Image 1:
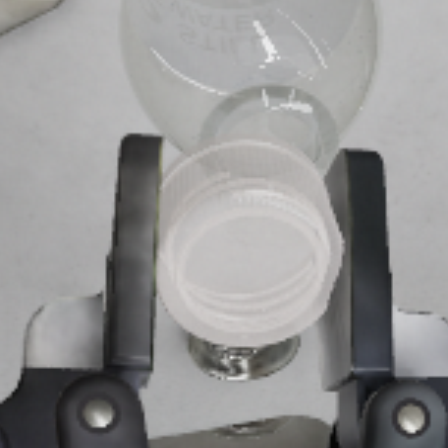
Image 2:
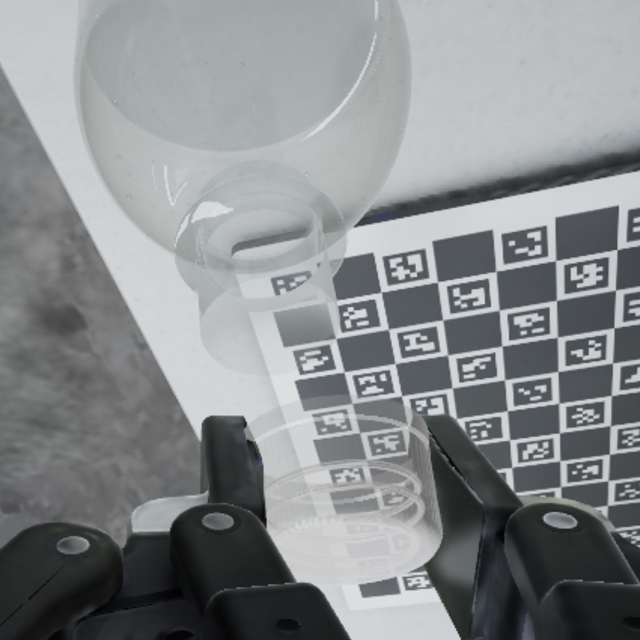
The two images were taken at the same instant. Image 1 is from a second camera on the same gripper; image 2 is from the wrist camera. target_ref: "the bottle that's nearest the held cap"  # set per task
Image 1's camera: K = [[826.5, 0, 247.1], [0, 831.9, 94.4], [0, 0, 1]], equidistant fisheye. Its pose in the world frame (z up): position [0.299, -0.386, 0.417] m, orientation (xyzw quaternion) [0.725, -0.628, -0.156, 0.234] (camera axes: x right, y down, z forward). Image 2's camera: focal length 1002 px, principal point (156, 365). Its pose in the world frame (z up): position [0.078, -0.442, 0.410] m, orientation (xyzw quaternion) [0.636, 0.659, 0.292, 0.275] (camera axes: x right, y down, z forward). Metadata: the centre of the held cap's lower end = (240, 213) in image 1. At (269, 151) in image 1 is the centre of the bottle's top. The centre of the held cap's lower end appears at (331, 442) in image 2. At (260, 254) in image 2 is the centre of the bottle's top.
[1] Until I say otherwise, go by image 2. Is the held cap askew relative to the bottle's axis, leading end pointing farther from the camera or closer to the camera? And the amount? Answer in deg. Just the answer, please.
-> 10° closer
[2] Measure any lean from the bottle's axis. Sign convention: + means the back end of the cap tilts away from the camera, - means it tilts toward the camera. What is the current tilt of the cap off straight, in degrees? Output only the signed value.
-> +10
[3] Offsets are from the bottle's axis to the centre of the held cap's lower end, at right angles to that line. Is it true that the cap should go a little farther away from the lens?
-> No
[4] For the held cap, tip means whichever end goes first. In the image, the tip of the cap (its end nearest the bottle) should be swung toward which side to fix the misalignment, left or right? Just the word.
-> left
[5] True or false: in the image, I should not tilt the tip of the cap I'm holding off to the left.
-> False
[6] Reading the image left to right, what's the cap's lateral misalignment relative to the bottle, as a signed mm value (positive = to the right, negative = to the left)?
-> +7.4 mm
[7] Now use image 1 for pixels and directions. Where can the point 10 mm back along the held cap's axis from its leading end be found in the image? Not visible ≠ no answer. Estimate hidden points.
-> (245, 243)
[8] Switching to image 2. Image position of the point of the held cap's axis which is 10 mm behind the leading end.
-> (337, 498)
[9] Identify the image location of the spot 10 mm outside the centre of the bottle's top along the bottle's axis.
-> (265, 293)
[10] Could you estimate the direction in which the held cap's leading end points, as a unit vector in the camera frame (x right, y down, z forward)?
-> [0.00, -0.85, 0.53]
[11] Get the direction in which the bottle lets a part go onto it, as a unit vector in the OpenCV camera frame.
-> [-0.01, -0.73, 0.68]
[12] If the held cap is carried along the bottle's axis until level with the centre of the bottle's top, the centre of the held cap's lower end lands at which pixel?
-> (308, 299)
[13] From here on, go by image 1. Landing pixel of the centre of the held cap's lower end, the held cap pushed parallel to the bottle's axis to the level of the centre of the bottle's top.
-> (230, 105)
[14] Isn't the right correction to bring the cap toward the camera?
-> No
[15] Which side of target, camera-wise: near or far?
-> Near.
